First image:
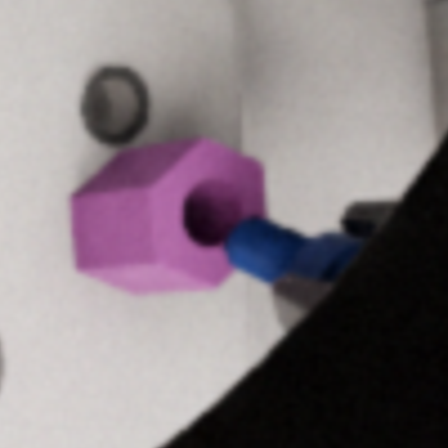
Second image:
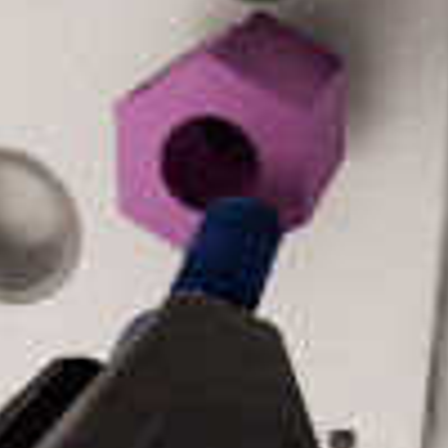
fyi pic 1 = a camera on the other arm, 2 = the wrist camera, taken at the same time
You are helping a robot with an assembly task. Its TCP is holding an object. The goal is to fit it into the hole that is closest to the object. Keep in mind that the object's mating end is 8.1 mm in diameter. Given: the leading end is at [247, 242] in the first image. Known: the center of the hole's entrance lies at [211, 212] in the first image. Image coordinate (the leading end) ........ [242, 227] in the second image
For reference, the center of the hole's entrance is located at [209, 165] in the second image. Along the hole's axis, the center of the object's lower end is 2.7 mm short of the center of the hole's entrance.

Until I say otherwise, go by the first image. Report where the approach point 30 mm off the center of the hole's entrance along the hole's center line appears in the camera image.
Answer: [325, 198]
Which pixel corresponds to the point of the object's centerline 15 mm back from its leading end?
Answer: [302, 265]
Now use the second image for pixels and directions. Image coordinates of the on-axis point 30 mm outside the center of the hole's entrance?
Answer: [114, 271]
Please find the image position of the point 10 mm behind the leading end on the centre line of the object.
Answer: [217, 289]
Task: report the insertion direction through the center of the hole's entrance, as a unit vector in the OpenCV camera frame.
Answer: [0.30, -0.23, 0.93]
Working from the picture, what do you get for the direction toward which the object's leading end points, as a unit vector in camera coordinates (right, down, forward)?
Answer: [0.29, -0.49, 0.82]
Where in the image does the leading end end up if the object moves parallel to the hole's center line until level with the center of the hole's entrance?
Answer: [248, 218]
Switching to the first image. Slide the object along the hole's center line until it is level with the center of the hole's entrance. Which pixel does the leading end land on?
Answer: [237, 243]
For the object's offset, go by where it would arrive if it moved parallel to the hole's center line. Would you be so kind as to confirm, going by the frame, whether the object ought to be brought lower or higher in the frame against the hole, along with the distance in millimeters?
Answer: Higher, 5.0 mm
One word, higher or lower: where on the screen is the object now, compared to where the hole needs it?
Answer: lower
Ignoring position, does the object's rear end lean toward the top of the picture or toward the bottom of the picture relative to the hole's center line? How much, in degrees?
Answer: down, 16 deg
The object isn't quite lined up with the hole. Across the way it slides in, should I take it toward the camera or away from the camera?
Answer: toward
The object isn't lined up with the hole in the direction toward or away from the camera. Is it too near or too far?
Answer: Too far
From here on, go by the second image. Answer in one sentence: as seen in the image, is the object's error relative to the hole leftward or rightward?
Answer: Its error is rightward.
